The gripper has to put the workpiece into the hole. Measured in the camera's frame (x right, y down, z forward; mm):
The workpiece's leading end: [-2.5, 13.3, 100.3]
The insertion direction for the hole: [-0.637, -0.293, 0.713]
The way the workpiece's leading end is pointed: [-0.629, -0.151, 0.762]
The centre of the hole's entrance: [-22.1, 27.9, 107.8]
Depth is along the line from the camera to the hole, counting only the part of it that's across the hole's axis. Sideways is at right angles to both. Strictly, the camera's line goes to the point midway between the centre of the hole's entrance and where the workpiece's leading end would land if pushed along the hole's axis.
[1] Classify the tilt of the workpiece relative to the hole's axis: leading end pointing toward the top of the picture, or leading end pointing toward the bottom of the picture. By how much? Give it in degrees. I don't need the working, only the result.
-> down, 5 degrees
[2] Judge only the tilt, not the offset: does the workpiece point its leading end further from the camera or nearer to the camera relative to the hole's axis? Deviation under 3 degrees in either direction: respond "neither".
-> further
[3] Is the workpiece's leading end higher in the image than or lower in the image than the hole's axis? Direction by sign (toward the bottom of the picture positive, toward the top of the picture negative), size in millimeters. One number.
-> -21
